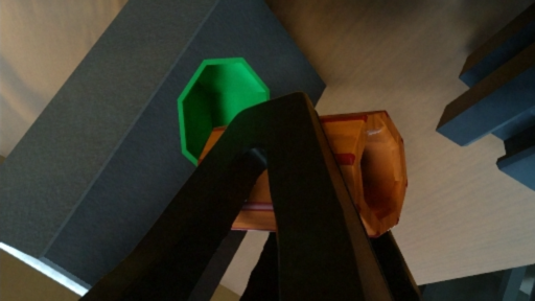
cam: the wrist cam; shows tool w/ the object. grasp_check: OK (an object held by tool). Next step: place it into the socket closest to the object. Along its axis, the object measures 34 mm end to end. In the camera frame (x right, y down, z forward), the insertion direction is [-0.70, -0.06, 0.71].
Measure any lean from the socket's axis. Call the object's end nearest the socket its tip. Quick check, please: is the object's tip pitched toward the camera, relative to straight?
Yes
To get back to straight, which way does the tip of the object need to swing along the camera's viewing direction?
Away from the camera
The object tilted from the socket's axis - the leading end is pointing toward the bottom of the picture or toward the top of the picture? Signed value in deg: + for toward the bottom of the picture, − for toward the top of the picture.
6
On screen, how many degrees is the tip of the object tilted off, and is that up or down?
6°, down
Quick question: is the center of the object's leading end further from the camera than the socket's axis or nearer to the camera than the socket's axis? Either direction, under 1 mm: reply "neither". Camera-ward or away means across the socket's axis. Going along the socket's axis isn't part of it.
neither
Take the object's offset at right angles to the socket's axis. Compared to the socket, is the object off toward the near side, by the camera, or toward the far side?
Toward the near side, 1 mm.
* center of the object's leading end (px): [233, 174]
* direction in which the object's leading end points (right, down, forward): [-0.80, 0.04, 0.60]
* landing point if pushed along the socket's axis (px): [221, 173]
